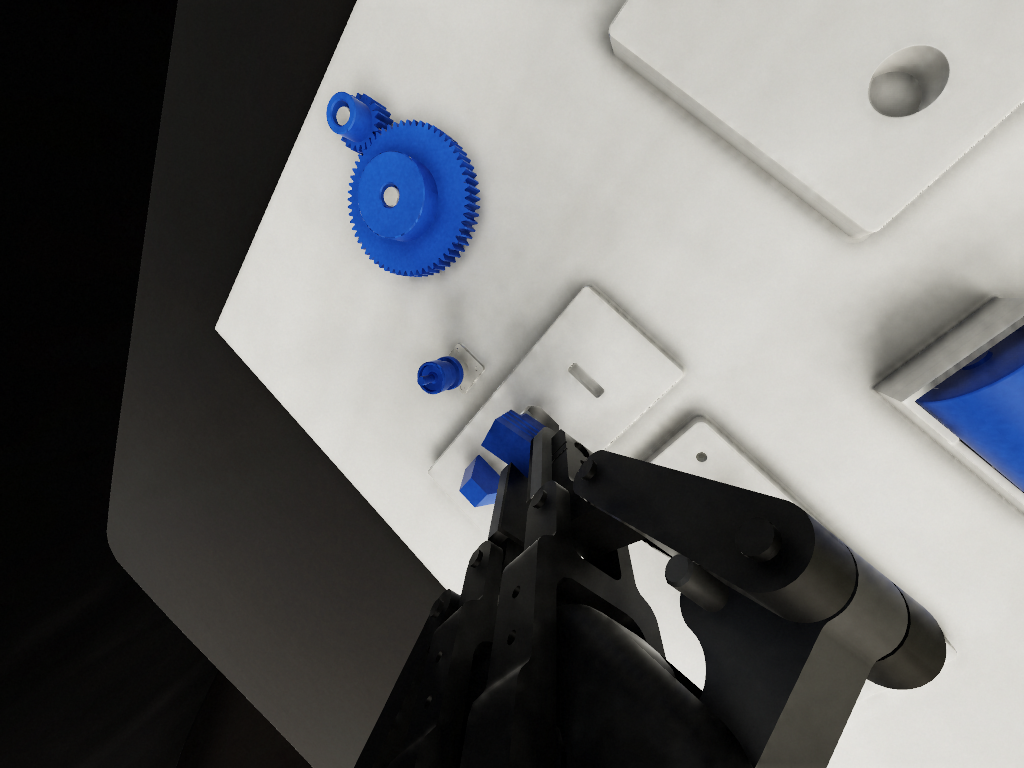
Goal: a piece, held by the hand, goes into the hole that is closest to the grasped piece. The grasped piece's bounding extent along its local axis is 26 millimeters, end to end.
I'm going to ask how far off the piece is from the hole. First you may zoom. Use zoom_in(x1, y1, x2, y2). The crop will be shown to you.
zoom_in(480, 380, 580, 480)
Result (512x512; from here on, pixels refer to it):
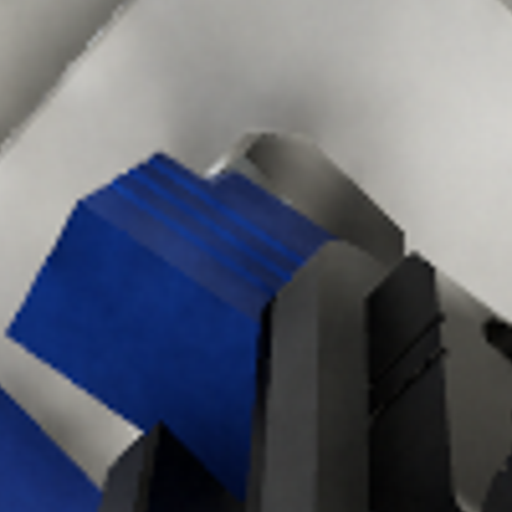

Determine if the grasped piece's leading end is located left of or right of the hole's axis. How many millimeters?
left, 2 mm

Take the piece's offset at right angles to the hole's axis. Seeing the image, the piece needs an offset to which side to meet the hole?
The right

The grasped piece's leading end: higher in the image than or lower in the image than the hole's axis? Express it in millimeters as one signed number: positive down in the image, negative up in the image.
2

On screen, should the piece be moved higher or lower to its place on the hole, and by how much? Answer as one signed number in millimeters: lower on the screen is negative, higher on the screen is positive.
+2 mm

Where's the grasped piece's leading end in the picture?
(275, 251)

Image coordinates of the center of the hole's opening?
(314, 224)

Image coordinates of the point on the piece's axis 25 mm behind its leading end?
(163, 347)

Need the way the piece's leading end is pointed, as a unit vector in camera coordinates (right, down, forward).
[0.37, -0.17, 0.91]

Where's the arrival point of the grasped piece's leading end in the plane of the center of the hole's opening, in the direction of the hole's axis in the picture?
(286, 241)

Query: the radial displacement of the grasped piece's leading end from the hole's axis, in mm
3 mm
